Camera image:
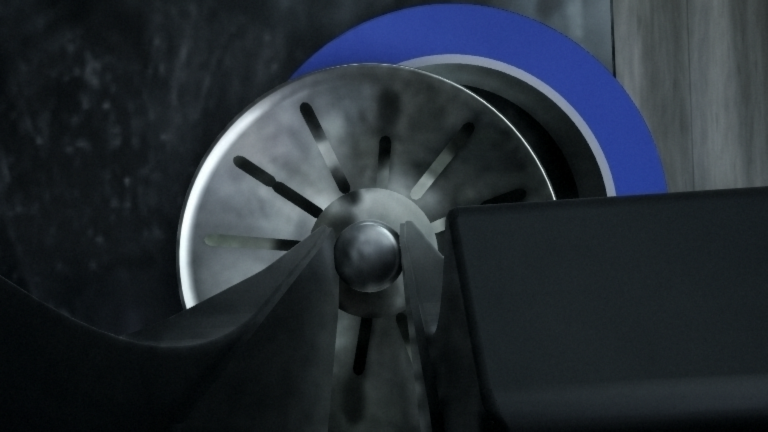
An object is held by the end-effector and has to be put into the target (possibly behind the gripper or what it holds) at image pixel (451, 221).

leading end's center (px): (372, 251)
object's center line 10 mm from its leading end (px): (370, 256)
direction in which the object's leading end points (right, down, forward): [0.03, -0.05, 1.00]
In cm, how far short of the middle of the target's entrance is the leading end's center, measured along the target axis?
Hard to tell from nearly end-on: about 0.00 to 1.00 cm. A side view would help.
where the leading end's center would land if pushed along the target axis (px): (372, 250)
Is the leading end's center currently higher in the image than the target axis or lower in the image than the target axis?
lower
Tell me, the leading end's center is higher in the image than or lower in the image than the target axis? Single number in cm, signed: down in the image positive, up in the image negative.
0.70
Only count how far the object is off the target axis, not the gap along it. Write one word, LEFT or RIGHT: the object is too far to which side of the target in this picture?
LEFT
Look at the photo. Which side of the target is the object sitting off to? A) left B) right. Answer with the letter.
A
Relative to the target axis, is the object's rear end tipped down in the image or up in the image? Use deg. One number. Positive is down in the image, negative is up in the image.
3
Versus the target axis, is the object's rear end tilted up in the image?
no
